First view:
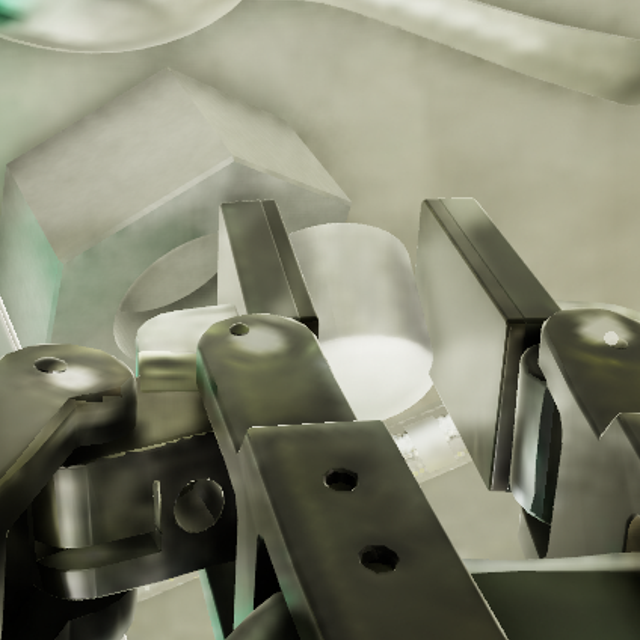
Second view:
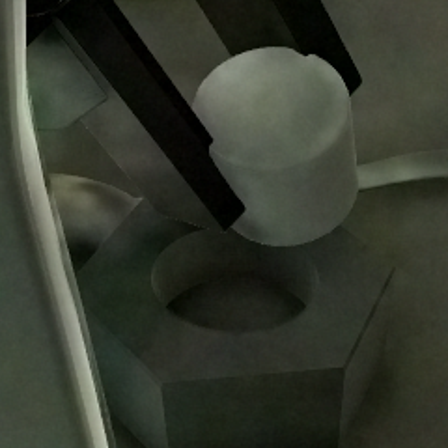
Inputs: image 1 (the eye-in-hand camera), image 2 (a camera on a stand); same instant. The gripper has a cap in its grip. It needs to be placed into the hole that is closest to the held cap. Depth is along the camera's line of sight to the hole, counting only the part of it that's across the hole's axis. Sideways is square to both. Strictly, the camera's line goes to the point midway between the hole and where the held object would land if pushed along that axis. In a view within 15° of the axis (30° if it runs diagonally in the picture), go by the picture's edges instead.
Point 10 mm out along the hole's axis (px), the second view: (234, 221)
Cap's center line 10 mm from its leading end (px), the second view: (278, 143)
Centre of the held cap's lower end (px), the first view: (325, 274)
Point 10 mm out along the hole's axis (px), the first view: (230, 351)
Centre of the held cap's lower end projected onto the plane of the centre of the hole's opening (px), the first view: (303, 244)
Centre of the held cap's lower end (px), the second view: (286, 186)
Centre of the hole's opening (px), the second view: (235, 275)
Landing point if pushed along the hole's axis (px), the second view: (286, 219)
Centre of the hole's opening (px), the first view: (197, 300)

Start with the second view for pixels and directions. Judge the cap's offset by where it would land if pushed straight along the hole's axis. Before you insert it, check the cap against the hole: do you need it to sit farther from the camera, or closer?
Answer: Closer

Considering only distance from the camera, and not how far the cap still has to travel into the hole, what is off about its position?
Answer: It is too far from the camera

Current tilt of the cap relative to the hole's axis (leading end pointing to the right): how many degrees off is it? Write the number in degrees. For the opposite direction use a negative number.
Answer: +9
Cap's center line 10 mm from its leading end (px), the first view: (339, 334)

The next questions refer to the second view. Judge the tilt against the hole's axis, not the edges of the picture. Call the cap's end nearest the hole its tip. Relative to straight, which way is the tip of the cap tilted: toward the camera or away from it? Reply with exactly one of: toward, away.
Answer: away

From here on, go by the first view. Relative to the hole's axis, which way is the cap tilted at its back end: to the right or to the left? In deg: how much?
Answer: 20° left
